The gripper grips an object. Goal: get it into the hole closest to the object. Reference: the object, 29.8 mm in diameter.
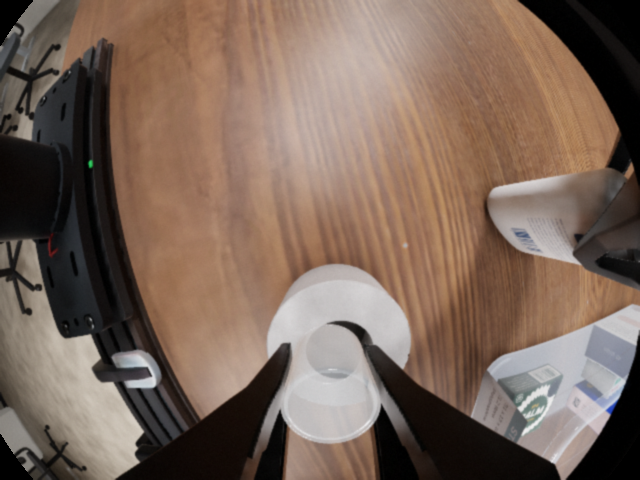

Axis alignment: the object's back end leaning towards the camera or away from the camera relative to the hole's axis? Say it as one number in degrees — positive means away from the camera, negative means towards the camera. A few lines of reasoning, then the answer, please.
If it were straight, the object would be seen about 30° from end-on
It's seen about 24° from end-on
Its back end leans 30 - 24 = 6° towards the camera, so its leading end points away from the camera
Final answer: -6
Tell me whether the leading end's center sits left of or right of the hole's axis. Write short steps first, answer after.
Leading end at (328, 355), hole at (339, 351)
Gap along the axis ≈ 3.7 mm
Pushed straight in, it lands at (328, 351)
Its miss has a component of 11.4 px left
Scale that way ≈ 2.22 px/mm
Offset = 11.4 / 2.22 = 5.1 mm
Final answer: left
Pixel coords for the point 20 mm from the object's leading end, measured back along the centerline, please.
(329, 376)
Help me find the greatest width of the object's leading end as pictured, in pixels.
68 px
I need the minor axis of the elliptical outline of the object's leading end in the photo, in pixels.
60 px
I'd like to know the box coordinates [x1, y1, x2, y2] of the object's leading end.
[294, 324, 362, 384]
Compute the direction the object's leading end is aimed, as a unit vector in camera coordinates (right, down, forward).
[0.02, 0.03, 1.00]
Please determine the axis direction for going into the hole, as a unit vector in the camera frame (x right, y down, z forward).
[0.02, -0.07, 1.00]
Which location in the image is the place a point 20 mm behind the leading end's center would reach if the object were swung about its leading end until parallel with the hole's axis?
(329, 381)
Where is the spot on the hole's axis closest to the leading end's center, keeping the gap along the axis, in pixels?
(340, 355)
